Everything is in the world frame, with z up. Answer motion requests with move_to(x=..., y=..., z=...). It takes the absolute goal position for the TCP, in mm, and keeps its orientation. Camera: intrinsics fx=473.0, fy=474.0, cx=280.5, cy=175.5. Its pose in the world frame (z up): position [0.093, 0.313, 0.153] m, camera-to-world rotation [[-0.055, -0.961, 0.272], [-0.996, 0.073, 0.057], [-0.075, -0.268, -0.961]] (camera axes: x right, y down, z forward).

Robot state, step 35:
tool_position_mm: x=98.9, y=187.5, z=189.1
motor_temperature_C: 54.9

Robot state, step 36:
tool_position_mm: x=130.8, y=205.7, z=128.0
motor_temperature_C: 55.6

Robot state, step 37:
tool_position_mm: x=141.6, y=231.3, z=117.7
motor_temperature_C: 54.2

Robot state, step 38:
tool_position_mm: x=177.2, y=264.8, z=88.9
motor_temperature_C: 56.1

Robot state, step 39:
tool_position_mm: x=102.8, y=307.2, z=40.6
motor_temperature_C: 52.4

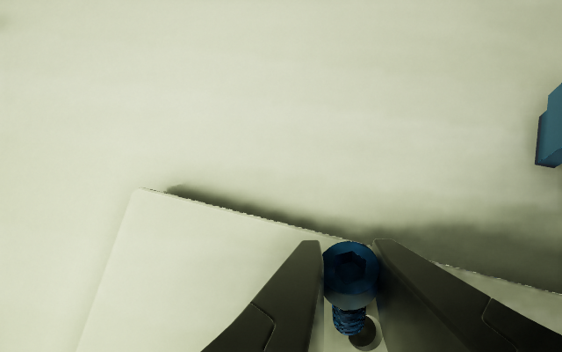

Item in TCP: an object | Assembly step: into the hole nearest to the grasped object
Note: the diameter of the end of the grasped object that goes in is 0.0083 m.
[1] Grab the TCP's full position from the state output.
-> x=102.8, y=307.2, z=40.6
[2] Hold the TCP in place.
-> move_to(x=102.8, y=307.2, z=40.6)
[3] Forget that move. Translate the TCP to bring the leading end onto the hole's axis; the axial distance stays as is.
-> move_to(x=99.2, y=303.0, z=40.6)
